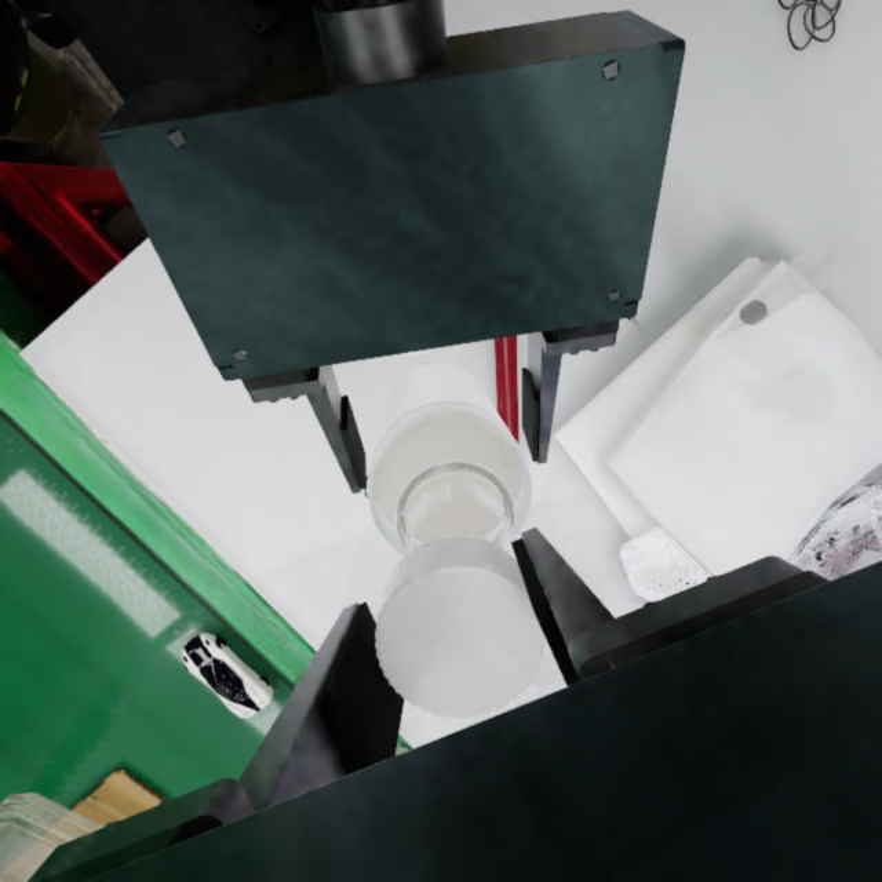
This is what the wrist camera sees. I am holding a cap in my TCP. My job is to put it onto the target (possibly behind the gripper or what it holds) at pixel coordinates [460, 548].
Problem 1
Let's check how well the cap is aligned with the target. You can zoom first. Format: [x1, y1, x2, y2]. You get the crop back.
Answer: [310, 480, 560, 730]
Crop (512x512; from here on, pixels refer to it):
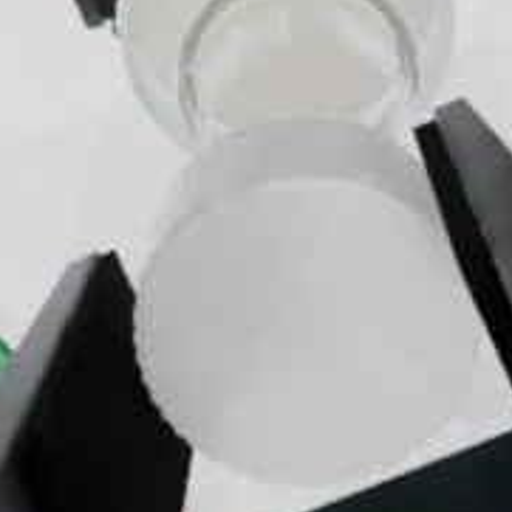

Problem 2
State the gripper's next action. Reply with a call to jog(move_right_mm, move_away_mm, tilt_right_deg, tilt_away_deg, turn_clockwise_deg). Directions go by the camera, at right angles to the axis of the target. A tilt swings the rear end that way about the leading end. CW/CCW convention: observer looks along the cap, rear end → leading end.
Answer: jog(3.2, -1.4, 2, 7, 0)

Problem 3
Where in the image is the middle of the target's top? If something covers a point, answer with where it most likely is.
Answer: [308, 139]

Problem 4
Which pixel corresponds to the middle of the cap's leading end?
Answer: [303, 257]

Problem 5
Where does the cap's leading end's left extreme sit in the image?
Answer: [151, 280]

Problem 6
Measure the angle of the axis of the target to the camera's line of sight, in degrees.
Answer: 27°

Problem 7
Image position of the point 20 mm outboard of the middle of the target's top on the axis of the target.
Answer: [321, 209]

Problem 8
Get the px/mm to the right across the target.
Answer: 6.8

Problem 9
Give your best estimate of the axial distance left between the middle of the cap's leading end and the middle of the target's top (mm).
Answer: 28.2 mm

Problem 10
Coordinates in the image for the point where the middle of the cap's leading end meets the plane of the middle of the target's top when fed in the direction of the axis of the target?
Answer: [288, 151]
